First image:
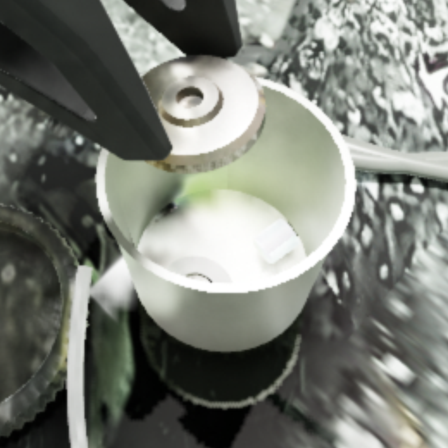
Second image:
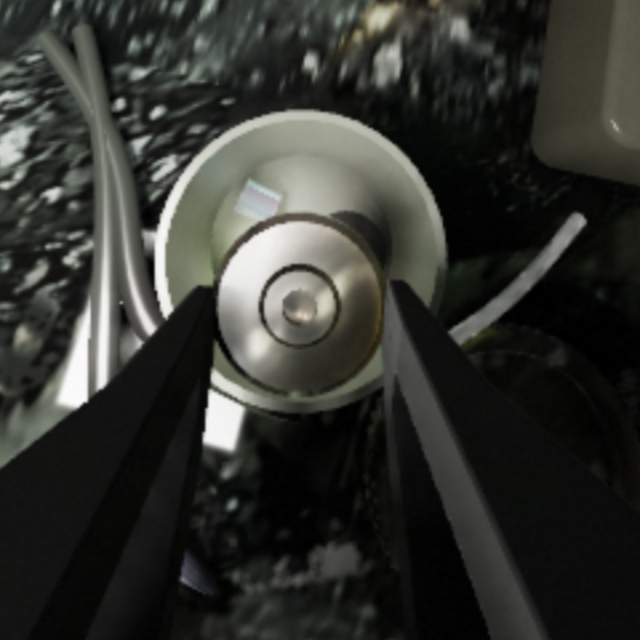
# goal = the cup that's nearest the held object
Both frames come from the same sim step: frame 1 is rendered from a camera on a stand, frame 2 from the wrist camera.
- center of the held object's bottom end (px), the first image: (193,118)
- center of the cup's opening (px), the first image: (221,170)
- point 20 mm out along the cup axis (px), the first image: (221,120)
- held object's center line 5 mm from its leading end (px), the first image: (190,103)
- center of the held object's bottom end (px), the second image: (300,298)
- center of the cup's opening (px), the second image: (301,254)
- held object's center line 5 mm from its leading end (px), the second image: (299,304)
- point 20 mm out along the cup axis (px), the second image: (301,259)
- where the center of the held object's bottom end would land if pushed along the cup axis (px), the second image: (300,290)
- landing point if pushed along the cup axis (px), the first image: (195,157)
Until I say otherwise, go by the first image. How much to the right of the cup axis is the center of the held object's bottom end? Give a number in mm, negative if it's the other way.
-6.0
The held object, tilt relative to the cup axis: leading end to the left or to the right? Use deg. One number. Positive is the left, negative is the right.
-5
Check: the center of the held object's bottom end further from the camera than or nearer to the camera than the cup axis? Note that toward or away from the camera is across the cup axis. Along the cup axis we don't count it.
further
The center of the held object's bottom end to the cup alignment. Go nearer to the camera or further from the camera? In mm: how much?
nearer, 3.7 mm
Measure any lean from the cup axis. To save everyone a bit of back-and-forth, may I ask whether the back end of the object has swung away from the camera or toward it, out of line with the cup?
Away
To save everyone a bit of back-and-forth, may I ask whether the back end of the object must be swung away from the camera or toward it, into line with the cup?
Toward
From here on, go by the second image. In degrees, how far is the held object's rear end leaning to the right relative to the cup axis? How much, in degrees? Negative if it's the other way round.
0
